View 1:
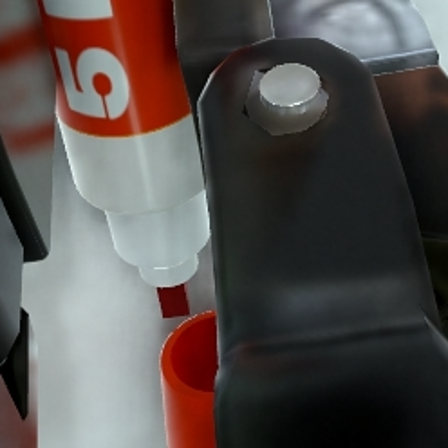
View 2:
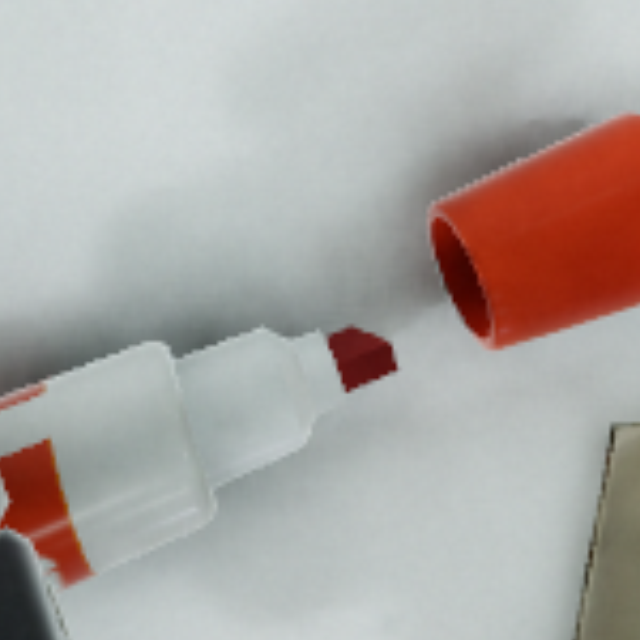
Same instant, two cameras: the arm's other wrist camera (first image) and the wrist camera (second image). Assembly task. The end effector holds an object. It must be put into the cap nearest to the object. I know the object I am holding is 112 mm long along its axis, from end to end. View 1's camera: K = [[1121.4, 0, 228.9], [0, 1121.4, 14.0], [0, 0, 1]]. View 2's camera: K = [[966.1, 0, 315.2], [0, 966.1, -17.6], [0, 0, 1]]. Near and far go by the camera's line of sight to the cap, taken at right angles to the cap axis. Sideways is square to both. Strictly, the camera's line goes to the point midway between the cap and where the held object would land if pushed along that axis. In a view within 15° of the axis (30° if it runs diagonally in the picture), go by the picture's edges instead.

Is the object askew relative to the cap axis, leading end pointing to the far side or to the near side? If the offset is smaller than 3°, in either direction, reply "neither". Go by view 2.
neither
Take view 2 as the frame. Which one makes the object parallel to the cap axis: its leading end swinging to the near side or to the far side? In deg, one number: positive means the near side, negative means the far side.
-1
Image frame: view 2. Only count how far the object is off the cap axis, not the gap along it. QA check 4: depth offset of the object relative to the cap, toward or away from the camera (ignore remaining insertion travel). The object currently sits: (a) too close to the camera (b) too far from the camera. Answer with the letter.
b
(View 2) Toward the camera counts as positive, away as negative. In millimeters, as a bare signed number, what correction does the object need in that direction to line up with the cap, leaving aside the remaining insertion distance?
2.1
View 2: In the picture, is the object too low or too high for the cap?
It's too low in the picture.
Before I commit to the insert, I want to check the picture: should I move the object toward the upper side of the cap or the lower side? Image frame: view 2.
Move it toward the upper side in the picture.
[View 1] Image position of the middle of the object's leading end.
(176,307)
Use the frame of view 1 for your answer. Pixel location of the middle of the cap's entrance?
(219,352)
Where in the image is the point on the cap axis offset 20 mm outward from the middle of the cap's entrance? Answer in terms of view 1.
(197,229)
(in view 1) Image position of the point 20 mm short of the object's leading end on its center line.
(149,175)
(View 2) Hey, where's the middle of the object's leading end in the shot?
(389,348)
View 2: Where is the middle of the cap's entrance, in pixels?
(459,277)
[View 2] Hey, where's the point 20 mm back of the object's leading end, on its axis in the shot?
(190,431)
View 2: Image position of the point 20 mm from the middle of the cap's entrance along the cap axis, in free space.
(267,355)
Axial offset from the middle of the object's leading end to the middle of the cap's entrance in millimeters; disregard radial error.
8.6 mm
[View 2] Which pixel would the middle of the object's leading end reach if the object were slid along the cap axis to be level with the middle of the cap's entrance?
(469,314)
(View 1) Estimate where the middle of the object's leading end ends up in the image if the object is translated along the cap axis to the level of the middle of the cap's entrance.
(186,358)
